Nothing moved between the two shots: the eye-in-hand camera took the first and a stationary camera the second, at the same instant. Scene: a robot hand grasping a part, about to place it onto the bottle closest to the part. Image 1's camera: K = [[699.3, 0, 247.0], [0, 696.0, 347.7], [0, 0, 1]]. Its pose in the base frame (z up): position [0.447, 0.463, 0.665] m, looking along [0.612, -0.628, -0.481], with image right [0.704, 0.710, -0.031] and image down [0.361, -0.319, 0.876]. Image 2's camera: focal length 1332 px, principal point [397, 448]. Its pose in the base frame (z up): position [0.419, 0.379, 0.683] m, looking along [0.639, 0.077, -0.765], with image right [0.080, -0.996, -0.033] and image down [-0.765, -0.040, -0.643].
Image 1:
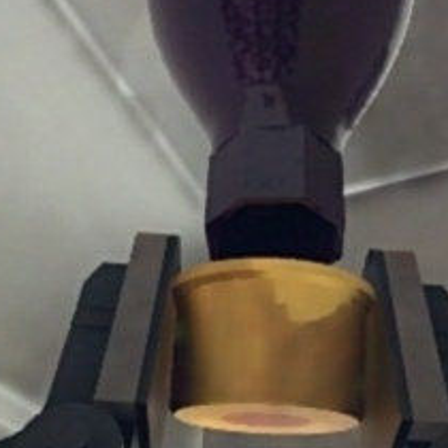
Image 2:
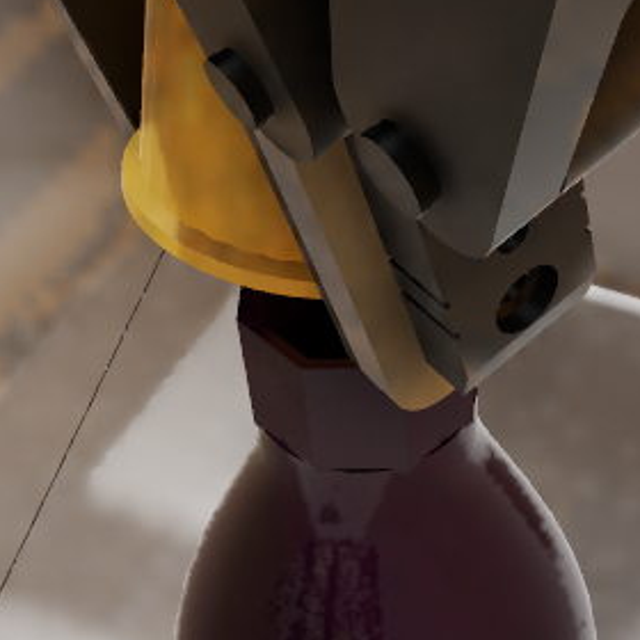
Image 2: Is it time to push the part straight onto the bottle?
Not yet. Tilt the part's tail end 12° left and 7° towards the camera, pivoting on its leading end. Shift the part 5 mm right and 4 mm away from the camera. Then slide it straight on.
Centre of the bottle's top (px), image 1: [275, 242]
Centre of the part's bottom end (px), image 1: [271, 297]
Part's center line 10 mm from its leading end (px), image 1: [268, 357]
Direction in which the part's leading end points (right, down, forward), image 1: [0.05, -0.97, 0.25]
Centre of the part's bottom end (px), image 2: [302, 193]
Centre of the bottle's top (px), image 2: [356, 283]
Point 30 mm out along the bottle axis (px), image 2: [336, 29]
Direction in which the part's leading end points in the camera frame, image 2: [-0.16, 0.74, 0.66]
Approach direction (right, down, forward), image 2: [0.03, 0.64, 0.77]
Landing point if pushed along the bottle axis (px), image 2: [315, 313]
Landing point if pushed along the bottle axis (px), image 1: [272, 221]
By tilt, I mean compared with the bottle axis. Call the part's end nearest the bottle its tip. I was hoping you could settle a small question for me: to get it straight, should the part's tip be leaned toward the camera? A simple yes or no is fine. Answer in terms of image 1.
No
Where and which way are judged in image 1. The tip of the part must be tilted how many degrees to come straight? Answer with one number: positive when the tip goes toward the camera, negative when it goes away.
-14°
